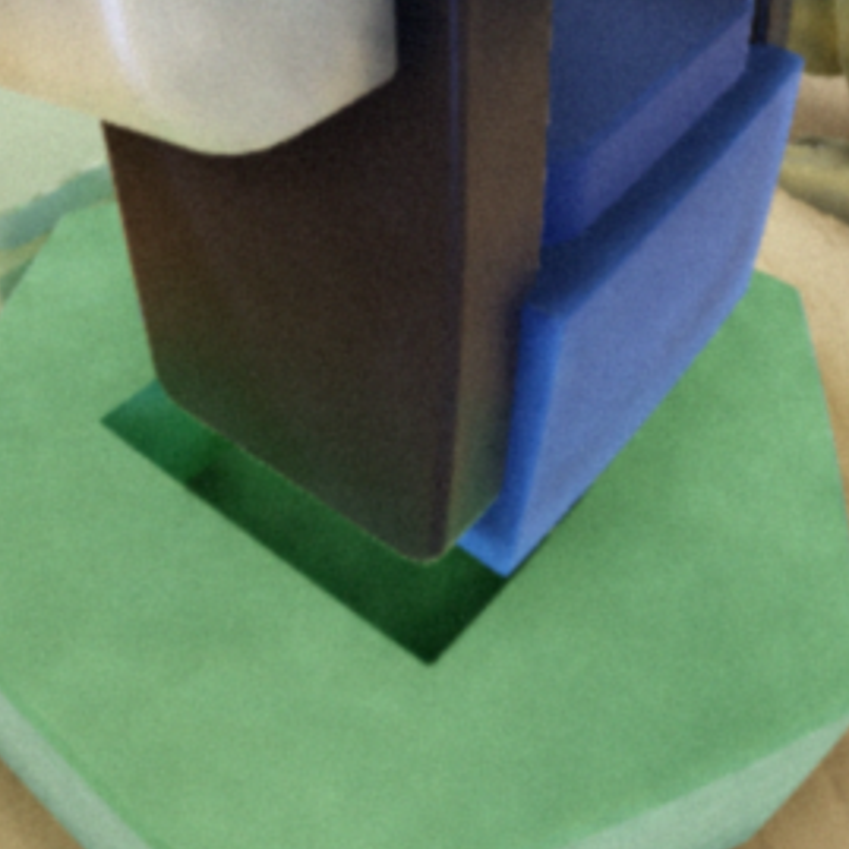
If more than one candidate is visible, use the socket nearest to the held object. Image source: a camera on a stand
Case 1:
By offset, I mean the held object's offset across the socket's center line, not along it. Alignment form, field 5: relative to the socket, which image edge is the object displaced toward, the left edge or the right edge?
Right edge

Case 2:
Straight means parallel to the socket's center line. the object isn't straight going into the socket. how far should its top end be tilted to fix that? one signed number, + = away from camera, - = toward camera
+1.7°

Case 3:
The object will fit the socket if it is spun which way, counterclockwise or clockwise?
counterclockwise
